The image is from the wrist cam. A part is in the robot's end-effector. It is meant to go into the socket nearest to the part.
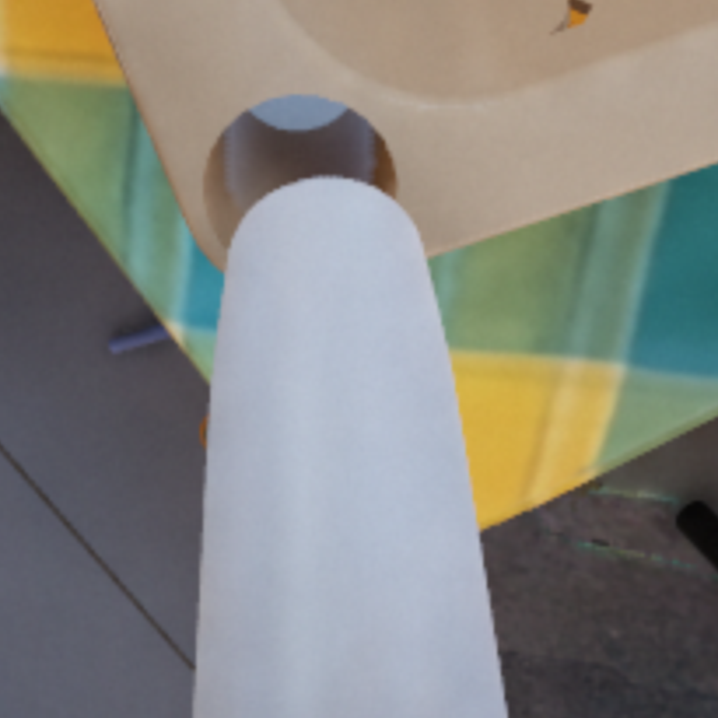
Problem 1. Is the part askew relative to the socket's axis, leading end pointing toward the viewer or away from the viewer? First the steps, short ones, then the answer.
Leading end at (325, 265)
30 mm back along its center line: (338, 506)
If it were straight, that would be at (333, 477)
The difference has a component of 29.5 px away from the viewer
At about 13.29 px/mm, that's 29.5 / 13.29 = 2.2 mm
Its rear end leans asin(2.2 / 30) = 4° that way, so its leading end points toward the viewer
Final answer: Toward
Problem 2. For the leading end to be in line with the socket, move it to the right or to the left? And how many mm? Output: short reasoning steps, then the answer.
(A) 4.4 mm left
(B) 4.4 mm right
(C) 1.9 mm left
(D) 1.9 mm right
Leading end at (325, 265), socket at (299, 191)
Gap along the axis ≈ 14.6 mm
Pushed straight in, it lands at (322, 188)
Its miss has a component of 23.1 px to the right
Scale that way ≈ 11.92 px/mm
Offset = 23.1 / 11.92 = 1.9 mm
Final answer: C
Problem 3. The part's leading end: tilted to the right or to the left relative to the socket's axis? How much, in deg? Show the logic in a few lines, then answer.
Leading end at (325, 265)
30 mm back along its center line: (338, 506)
If it were straight, that would be at (333, 477)
The difference has a component of 4.3 px to the right
At about 15.79 px/mm, that's 4.3 / 15.79 = 0.3 mm
Its rear end leans asin(0.3 / 30) = 1° that way, so its leading end points to the left
Final answer: 1° left
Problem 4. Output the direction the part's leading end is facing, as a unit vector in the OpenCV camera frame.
[-0.02, -0.69, 0.72]
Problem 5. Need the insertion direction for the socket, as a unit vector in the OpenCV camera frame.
[-0.01, -0.64, 0.77]
